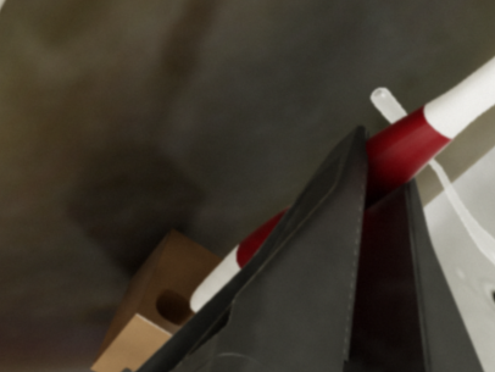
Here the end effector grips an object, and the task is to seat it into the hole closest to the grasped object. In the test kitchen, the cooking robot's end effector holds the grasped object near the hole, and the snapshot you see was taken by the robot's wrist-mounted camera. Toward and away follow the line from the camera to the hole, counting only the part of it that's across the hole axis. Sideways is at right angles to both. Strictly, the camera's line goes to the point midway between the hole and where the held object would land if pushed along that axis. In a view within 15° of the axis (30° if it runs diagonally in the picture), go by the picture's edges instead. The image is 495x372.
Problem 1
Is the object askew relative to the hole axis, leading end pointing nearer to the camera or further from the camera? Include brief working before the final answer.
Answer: If it were straight, the object would be seen about 45° from end-on
It's seen about 36° from end-on
Its back end leans 45 - 36 = 9° nearer to the camera, so its leading end points further from the camera
Answer: further
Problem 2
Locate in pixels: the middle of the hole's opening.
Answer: (173, 307)
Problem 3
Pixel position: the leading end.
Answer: (194, 307)
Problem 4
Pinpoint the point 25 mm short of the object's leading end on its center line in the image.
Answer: (233, 278)
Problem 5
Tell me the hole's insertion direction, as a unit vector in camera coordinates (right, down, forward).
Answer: [-0.51, 0.71, 0.48]
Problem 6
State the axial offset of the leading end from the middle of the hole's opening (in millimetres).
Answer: 5.8 mm
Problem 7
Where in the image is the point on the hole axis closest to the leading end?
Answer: (182, 298)
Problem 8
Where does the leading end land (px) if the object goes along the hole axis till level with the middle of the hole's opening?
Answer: (186, 316)
